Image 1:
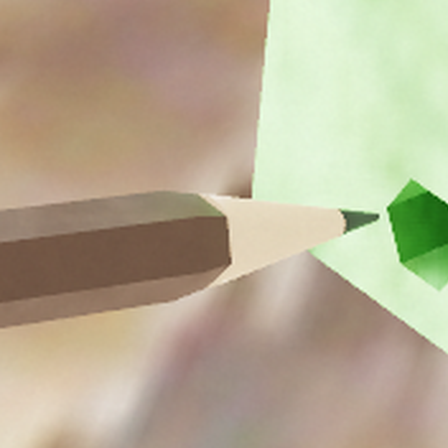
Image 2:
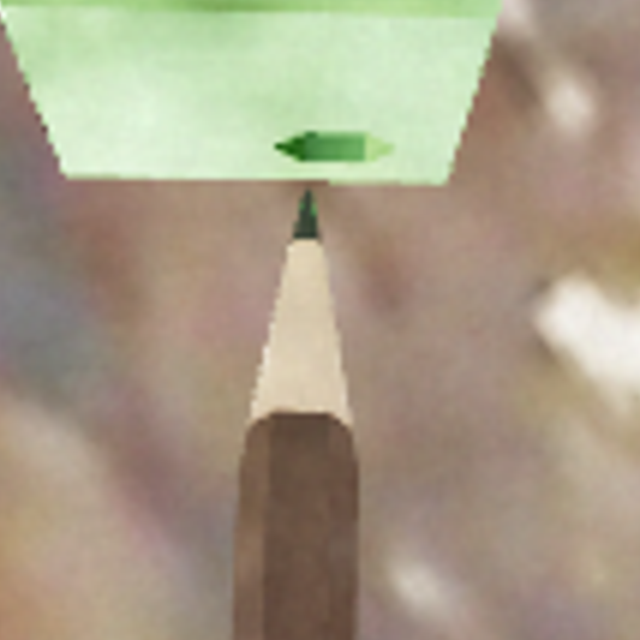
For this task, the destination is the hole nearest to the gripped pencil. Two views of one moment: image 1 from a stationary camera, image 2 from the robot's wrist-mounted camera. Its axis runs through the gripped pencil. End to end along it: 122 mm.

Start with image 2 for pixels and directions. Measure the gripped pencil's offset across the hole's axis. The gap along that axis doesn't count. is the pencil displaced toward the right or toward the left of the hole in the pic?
toward the left
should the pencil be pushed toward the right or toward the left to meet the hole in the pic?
toward the right
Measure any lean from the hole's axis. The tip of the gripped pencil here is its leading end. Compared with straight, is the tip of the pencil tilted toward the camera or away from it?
The tip is tilted 13.4° away from the camera.
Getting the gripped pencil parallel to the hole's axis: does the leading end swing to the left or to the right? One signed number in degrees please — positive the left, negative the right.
0.7
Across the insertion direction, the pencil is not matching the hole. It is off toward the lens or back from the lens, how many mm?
Toward the lens, 1.8 mm.
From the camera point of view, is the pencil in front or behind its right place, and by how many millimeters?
In front, 1.8 mm
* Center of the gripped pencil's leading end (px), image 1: [376, 217]
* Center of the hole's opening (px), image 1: [425, 235]
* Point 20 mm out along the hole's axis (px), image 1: [202, 330]
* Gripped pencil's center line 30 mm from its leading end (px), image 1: [32, 264]
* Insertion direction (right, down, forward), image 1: [0.74, -0.26, 0.62]
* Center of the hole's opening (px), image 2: [335, 148]
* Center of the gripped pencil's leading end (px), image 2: [307, 190]
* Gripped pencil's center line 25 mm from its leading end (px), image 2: [295, 569]
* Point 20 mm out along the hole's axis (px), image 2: [331, 456]
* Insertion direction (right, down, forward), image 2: [0.01, -0.98, 0.18]
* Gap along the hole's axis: 3.3 mm
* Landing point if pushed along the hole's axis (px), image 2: [308, 140]
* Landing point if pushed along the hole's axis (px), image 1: [411, 202]
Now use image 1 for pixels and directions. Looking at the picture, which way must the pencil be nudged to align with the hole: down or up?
Down
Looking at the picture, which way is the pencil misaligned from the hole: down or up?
Up
